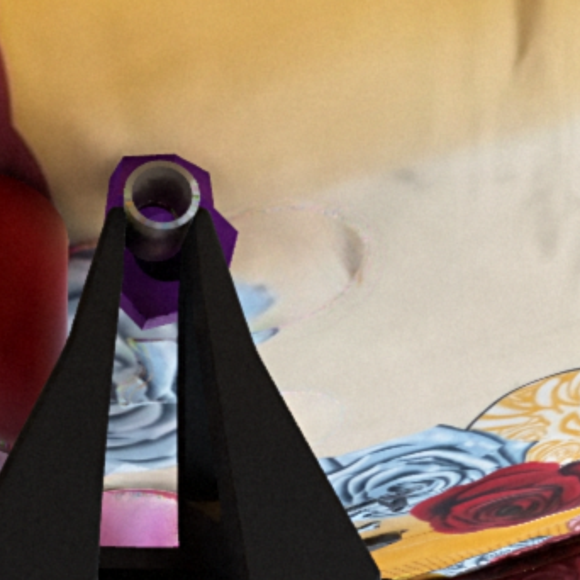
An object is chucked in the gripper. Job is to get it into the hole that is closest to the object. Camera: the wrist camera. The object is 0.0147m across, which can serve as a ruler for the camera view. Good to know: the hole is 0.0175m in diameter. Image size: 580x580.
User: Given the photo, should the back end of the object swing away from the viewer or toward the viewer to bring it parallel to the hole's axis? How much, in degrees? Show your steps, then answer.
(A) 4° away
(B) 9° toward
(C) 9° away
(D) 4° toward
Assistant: Leading end at [153, 231]
10 mm back along its center line: [157, 213]
If it were straight, that would be at [157, 217]
The difference has a component of 3.3 px away from the viewer
At about 4.49 px/mm, that's 3.3 / 4.49 = 0.7 mm
Its back end leans asin(0.7 / 10) = 4° that way, so its leading end points toward the viewer
So: D

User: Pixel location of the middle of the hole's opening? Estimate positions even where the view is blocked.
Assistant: [167, 247]

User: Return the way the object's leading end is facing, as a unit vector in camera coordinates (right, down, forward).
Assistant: [-0.18, 0.38, 0.91]

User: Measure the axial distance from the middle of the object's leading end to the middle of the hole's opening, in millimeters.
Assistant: 10.5

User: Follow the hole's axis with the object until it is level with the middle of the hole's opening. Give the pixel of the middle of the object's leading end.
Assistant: [150, 243]

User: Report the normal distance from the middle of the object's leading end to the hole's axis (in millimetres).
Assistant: 4.3
